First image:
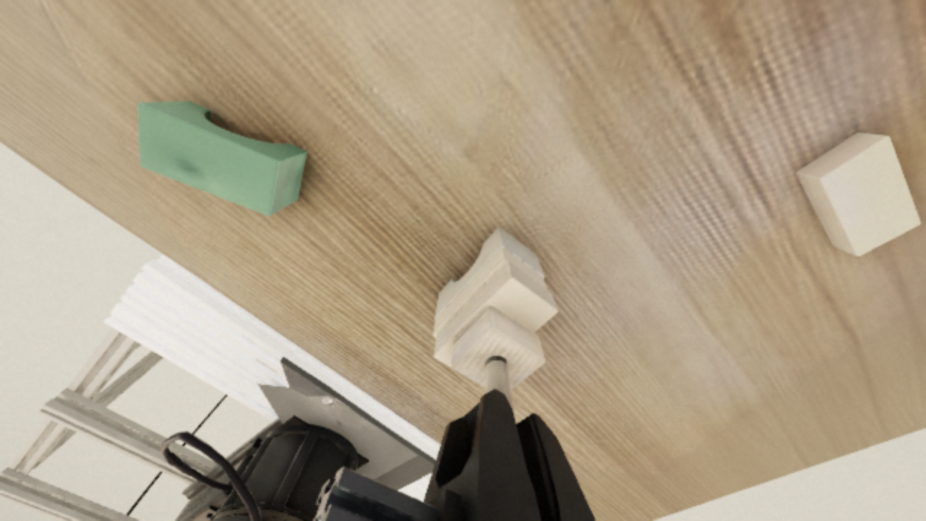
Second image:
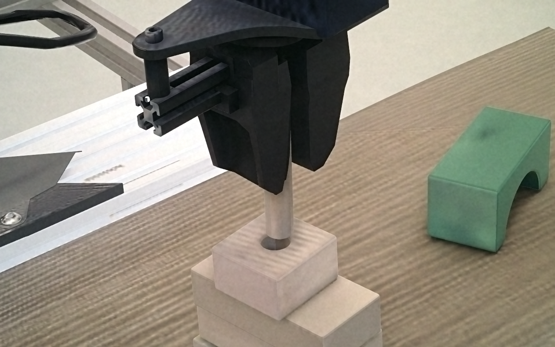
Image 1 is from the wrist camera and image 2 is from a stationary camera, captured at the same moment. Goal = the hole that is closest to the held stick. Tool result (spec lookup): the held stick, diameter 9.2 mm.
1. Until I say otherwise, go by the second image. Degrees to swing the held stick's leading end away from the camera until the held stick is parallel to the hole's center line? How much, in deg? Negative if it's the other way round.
-1
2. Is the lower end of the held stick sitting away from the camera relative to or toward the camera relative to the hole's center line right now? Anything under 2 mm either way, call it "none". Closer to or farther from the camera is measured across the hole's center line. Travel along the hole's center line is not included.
none
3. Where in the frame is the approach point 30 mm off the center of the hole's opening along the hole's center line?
(270, 162)
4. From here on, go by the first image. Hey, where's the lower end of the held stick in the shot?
(496, 368)
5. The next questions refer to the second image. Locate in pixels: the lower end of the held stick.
(279, 231)
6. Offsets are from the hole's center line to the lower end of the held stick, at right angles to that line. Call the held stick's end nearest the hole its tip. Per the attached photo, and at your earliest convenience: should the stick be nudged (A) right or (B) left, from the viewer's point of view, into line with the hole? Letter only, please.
B
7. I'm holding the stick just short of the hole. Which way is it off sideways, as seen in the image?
Right.
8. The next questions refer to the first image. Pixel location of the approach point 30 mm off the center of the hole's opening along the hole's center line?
(501, 428)
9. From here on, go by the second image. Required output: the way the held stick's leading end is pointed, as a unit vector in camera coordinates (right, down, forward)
[0.03, 0.83, 0.55]
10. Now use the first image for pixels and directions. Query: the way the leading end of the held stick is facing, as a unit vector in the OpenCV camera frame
[0.02, -0.45, 0.89]
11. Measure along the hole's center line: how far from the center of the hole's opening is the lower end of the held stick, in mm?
3.4 mm
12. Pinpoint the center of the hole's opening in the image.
(496, 364)
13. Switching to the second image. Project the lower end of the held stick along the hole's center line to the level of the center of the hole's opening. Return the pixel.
(280, 240)
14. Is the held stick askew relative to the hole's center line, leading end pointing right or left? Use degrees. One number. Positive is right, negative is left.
-1
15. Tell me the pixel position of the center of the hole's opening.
(275, 240)
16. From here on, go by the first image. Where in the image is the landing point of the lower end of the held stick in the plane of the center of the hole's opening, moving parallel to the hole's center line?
(496, 361)
